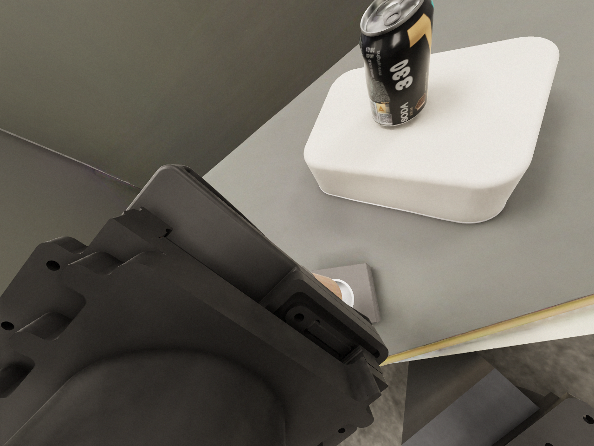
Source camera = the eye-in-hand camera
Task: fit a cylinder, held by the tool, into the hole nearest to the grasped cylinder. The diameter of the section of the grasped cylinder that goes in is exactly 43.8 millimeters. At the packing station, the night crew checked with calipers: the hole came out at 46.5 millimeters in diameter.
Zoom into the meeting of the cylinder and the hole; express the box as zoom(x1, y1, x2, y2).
zoom(280, 240, 400, 360)
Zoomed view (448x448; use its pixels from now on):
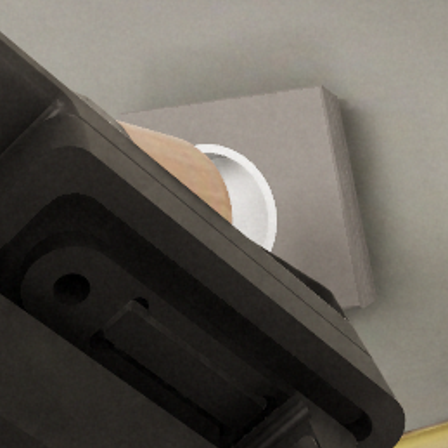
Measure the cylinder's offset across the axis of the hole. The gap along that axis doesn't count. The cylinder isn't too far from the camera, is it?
No, it isn't.
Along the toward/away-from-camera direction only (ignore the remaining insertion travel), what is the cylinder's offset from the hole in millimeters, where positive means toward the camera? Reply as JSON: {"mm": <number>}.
{"mm": 14.4}
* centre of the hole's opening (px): [208, 214]
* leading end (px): [158, 213]
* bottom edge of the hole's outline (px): [211, 279]
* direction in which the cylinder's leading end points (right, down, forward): [0.50, 0.33, 0.80]
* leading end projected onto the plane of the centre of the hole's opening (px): [244, 215]
